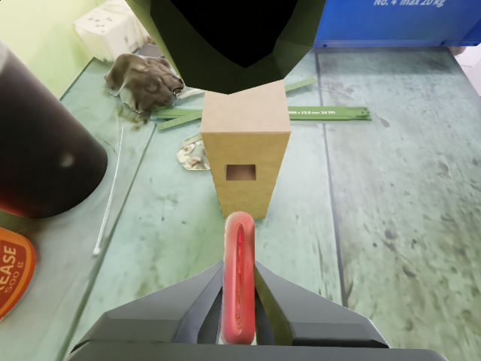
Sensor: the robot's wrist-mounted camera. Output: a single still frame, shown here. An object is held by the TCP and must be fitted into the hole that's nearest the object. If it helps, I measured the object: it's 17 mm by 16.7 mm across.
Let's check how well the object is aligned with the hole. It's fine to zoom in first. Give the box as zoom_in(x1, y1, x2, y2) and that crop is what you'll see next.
zoom_in(130, 101, 390, 361)
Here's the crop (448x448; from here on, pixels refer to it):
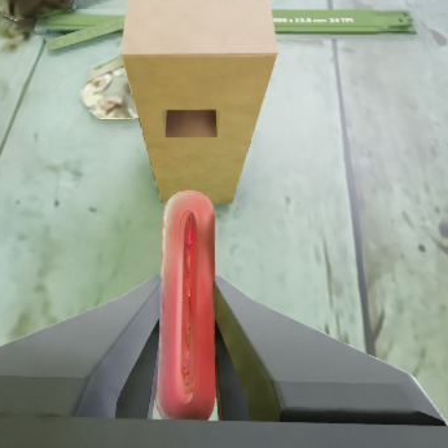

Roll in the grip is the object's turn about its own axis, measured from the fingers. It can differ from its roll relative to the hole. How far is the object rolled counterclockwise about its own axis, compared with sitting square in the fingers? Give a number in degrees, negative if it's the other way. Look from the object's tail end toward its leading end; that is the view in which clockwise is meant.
4

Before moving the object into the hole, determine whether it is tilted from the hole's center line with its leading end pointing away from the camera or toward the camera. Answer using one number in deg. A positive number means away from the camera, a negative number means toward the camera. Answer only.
-8

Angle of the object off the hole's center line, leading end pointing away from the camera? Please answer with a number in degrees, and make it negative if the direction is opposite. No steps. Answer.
-8

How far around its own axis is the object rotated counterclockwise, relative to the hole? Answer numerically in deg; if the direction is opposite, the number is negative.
3

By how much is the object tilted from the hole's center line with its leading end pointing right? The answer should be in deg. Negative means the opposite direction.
1

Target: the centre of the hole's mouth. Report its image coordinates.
(191, 124)

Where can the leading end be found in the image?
(190, 194)

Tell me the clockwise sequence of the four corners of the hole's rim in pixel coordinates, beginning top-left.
(161, 109), (220, 109), (217, 137), (165, 137)

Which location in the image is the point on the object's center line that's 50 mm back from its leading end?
(187, 357)

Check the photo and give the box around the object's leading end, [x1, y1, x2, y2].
[174, 189, 205, 198]

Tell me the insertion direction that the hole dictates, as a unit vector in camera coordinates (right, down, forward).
[0.00, -0.88, 0.48]

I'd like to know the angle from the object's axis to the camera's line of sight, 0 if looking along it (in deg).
79°

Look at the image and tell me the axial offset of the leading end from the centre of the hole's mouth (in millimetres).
29.7 mm

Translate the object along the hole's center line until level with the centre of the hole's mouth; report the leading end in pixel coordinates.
(190, 122)
